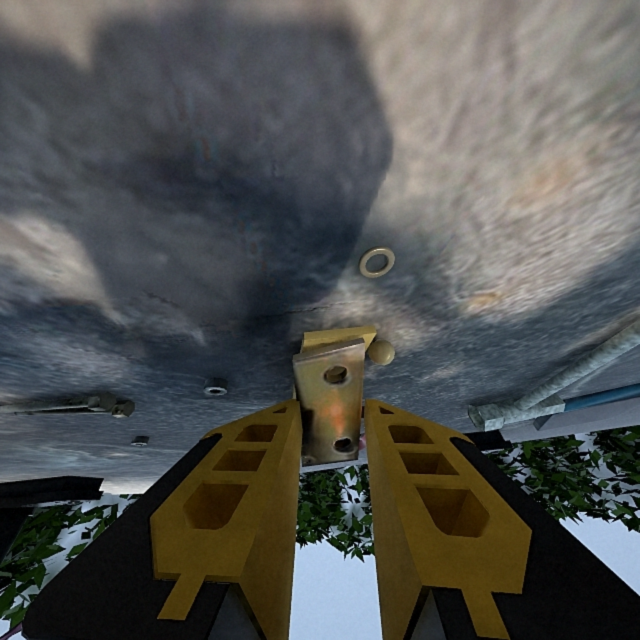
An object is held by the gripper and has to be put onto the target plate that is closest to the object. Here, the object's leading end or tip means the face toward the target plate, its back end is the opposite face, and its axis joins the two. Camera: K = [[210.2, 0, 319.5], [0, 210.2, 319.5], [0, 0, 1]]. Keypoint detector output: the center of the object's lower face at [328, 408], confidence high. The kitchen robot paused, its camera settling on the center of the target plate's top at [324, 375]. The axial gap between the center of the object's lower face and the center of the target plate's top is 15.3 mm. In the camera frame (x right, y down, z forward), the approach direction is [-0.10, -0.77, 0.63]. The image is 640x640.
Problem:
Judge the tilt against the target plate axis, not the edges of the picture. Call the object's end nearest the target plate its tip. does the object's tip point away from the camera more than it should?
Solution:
yes
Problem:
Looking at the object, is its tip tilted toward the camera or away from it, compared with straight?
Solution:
away
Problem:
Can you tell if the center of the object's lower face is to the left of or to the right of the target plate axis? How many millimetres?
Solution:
0.1 mm left
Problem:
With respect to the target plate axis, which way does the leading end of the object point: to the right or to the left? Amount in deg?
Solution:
2.2° right
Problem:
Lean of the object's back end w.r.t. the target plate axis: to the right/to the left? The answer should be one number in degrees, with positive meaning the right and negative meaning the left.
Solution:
-2.2
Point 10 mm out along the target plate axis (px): [327, 396]
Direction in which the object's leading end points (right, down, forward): [-0.02, -0.42, 0.91]
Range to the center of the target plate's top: 10.5 cm
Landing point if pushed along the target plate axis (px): [324, 375]
